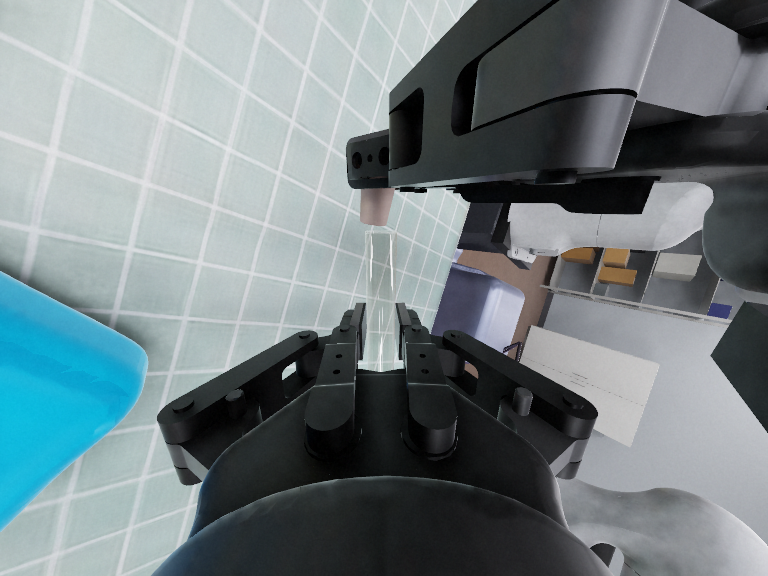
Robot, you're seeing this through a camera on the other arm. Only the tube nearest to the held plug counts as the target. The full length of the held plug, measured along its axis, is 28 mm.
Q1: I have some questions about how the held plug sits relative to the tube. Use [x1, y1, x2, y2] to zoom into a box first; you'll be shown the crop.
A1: [330, 170, 430, 270]
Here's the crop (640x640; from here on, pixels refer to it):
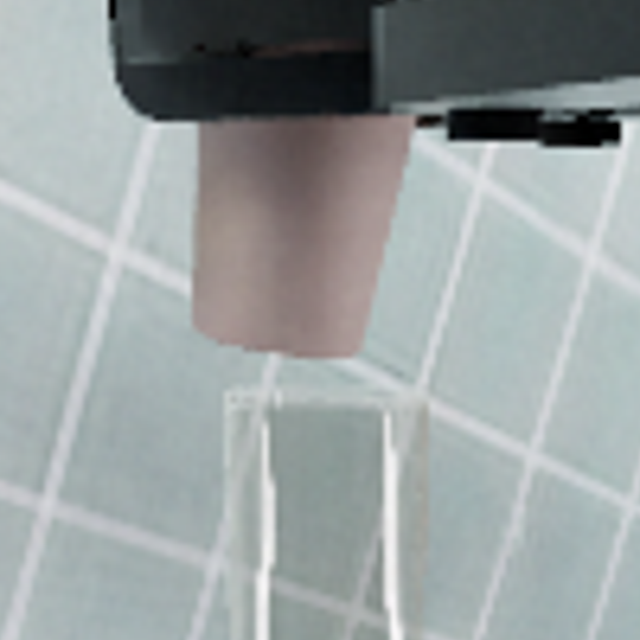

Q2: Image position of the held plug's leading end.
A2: (276, 342)

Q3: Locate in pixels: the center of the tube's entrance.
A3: (327, 391)

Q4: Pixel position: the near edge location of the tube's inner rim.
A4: (329, 396)

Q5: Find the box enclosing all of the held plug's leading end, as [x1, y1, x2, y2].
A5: [190, 323, 361, 362]

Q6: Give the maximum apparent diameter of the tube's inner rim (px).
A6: 179 px

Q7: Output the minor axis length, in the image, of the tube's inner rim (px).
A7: 10 px

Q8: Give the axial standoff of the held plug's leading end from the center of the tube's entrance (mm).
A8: 4.5 mm

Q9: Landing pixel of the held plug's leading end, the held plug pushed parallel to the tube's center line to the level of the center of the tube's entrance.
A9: (276, 393)

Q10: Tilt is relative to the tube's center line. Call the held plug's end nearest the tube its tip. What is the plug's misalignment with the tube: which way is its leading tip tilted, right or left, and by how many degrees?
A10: Left, 8 degrees

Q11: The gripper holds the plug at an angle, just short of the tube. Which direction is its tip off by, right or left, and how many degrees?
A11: Left, 8 degrees

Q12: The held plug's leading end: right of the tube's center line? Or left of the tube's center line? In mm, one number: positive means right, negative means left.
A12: -4.7

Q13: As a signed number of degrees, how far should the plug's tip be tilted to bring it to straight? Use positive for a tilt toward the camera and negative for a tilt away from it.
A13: +8°
